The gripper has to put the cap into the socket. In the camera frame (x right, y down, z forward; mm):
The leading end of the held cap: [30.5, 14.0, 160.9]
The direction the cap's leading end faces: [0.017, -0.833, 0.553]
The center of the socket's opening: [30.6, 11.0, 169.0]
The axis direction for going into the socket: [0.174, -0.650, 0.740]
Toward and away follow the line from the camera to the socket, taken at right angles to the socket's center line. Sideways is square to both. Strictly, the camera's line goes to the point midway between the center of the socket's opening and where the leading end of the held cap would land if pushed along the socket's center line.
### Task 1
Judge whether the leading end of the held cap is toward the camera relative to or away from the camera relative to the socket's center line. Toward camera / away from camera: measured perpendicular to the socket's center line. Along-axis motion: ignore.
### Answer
toward

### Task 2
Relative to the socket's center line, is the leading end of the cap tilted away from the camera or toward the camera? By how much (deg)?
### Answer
toward, 16°

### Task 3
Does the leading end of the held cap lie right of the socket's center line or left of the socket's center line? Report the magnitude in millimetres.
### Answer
right, 1.6 mm

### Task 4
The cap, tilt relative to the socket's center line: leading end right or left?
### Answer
left
